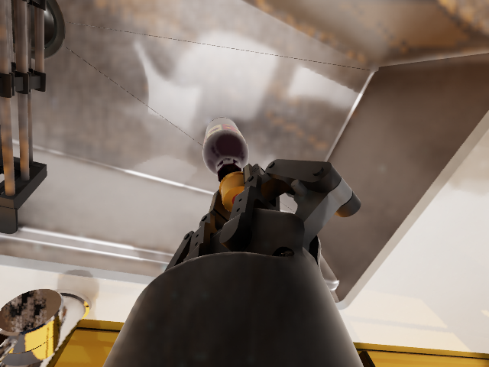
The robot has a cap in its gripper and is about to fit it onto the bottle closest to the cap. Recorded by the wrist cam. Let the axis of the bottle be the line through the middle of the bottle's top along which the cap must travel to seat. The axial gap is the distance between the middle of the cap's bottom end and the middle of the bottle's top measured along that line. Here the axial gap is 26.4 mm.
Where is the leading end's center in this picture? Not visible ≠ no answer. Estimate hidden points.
[237, 187]
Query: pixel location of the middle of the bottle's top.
[229, 174]
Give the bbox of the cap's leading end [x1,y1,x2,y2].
[219, 171, 255, 202]
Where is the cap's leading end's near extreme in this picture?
[234, 171]
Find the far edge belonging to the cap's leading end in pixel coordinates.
[240, 201]
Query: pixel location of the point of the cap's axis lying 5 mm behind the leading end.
[238, 190]
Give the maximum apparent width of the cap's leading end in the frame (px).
36
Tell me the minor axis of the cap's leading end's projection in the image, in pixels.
30
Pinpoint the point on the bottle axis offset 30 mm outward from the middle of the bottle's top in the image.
[232, 187]
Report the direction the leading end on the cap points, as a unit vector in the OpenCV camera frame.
[-0.15, -0.52, 0.84]
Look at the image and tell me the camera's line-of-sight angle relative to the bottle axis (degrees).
23
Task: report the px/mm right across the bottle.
1.0
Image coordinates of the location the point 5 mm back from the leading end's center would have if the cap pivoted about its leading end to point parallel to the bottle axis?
[237, 189]
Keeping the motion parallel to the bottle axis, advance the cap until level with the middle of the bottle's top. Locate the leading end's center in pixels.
[234, 176]
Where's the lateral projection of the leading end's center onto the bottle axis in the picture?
[231, 186]
